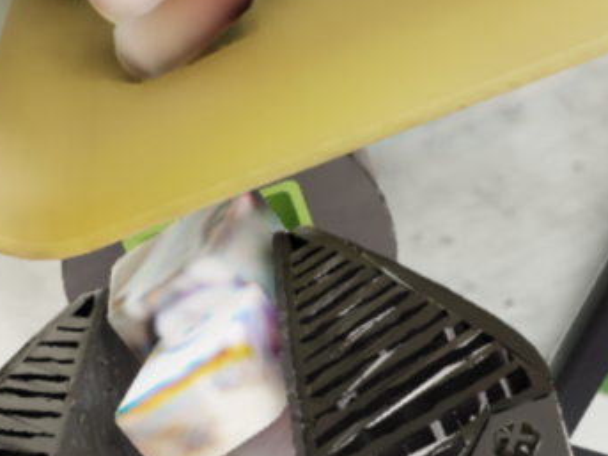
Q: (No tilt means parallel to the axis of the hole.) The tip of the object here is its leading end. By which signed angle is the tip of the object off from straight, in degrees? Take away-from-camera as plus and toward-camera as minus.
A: +7°

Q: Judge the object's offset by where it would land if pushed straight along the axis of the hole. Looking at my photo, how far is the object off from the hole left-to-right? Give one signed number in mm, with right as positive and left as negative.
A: -2.4 mm

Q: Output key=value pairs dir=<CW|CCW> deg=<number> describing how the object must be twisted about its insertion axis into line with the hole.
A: dir=CW deg=14

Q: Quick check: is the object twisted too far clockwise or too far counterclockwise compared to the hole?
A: counterclockwise

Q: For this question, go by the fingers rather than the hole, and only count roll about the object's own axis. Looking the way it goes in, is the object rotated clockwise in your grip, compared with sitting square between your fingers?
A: No

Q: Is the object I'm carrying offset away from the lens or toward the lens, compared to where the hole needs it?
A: It's offset toward the lens.

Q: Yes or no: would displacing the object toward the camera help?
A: No
